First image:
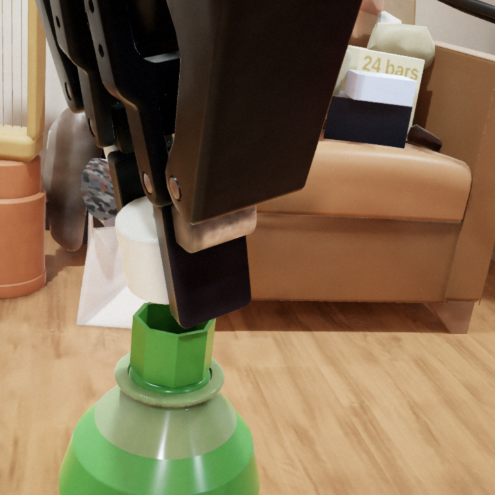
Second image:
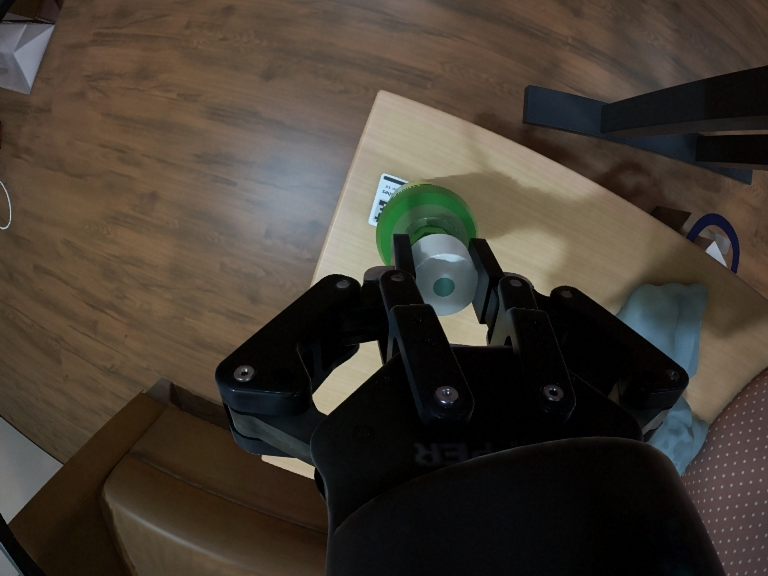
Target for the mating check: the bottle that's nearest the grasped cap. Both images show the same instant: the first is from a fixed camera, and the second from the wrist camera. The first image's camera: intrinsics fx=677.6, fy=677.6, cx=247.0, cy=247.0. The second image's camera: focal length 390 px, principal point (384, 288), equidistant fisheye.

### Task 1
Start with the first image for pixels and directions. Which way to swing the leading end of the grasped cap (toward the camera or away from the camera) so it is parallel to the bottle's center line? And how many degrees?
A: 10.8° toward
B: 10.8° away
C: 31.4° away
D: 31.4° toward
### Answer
A
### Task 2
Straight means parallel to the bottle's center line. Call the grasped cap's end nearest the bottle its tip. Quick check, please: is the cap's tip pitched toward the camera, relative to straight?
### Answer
No
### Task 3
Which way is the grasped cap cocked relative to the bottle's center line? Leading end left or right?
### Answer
Right
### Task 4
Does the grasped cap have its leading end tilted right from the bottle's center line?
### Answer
Yes
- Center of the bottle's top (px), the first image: (174, 316)
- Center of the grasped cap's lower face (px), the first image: (178, 275)
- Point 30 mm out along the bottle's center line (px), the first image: (183, 221)
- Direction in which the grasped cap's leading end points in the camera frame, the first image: [0.07, 0.85, 0.52]
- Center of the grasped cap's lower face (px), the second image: (437, 263)
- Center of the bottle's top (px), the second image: (434, 255)
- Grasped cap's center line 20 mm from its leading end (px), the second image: (443, 286)
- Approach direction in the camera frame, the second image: [0.05, -0.29, 0.96]
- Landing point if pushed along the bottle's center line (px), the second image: (434, 256)
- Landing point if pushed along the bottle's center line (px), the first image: (174, 317)
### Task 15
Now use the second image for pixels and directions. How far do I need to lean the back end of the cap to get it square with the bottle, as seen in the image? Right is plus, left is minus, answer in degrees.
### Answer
-3.9°
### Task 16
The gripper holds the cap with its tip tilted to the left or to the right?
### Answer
The tip is tilted to the left.
